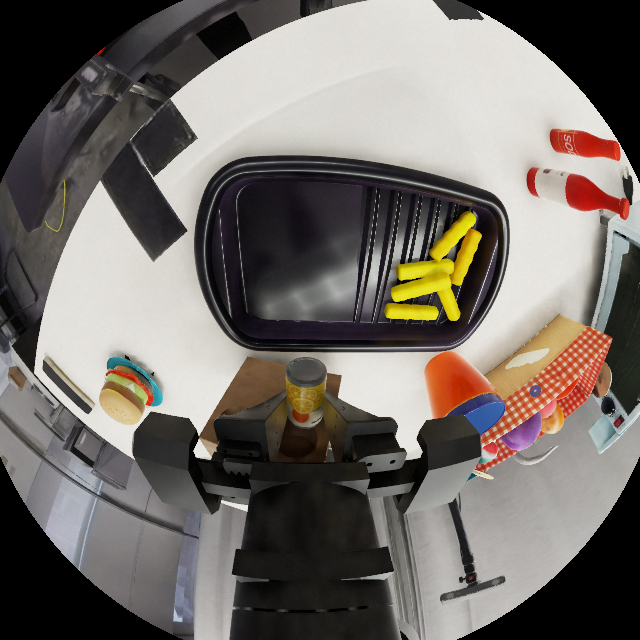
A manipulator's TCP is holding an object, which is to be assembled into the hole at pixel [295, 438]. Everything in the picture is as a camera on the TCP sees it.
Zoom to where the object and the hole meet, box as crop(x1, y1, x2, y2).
crop(230, 340, 360, 470)
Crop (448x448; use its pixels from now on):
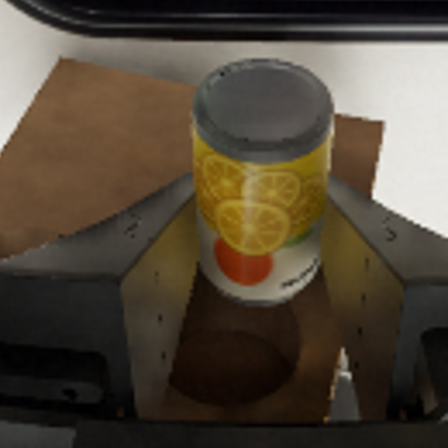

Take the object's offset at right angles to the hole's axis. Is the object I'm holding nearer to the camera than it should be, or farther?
It's farther than it should be.

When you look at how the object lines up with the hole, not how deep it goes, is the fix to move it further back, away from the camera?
No

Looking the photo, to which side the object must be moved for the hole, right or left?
Left

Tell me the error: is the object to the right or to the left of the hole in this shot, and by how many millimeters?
To the right, 7.4 millimeters

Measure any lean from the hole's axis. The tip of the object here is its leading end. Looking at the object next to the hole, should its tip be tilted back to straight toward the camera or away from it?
Its tip should be tilted back away from the camera.

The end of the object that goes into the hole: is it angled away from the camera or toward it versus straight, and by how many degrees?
Toward the camera, 5°
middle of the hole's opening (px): [226, 339]
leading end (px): [258, 268]
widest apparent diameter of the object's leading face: 101 px
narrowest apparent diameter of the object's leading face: 77 px
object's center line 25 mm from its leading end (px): [260, 197]
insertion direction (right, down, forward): [-0.06, 0.83, 0.55]
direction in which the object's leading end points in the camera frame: [-0.06, 0.88, 0.47]
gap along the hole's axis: 1.6 mm
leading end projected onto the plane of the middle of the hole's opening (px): [258, 272]
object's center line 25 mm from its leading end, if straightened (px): [260, 205]
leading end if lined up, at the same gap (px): [226, 336]
